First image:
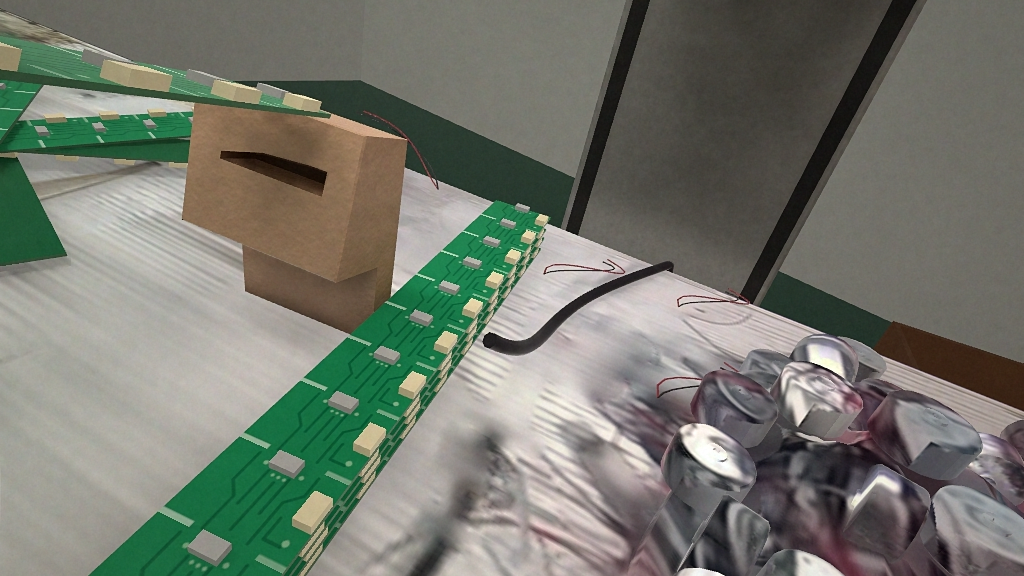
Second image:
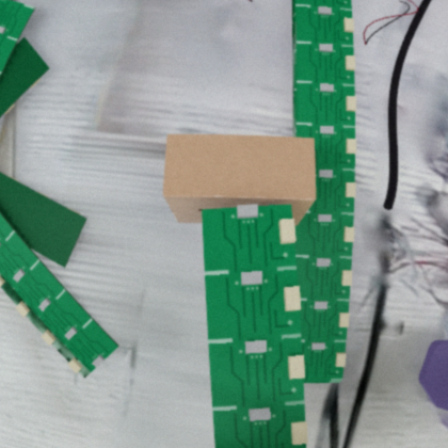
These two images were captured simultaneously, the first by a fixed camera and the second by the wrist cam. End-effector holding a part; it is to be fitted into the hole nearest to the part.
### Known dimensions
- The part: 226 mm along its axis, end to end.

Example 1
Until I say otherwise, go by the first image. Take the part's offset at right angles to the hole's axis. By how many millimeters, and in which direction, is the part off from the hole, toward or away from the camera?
5.5 mm toward the camera

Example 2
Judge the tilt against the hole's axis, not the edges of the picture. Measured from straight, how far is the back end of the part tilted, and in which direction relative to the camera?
5°, toward the camera

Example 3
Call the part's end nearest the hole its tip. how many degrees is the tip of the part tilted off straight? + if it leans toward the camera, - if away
-5°

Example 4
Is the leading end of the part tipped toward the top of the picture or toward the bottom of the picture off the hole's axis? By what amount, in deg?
1° up
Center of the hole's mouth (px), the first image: [272, 164]
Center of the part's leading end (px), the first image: [277, 94]
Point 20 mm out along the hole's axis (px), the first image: [214, 165]
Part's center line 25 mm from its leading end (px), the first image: [206, 81]
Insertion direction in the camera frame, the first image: [0.26, -0.22, 0.94]
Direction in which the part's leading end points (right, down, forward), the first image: [0.18, -0.24, 0.95]
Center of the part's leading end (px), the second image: [246, 205]
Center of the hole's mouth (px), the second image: [241, 209]
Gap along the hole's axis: 3.7 mm
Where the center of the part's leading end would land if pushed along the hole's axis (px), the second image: [246, 195]
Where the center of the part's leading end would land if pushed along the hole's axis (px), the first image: [287, 96]
